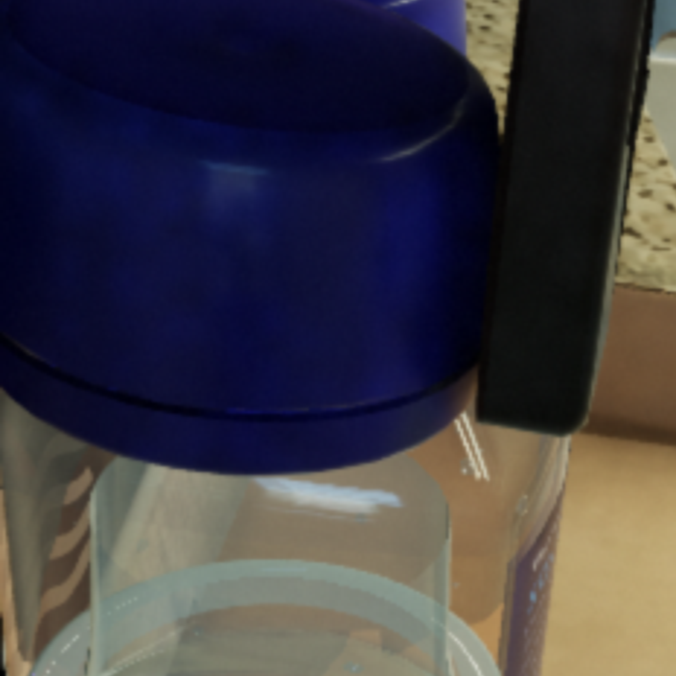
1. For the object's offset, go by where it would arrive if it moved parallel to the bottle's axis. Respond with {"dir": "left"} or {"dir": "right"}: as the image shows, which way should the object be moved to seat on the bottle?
{"dir": "right"}
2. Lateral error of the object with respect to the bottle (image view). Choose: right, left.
Left
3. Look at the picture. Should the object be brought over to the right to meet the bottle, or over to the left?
right
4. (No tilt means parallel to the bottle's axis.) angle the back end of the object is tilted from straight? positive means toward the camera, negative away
-4°
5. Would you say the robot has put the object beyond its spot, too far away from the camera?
Yes
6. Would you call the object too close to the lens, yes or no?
No
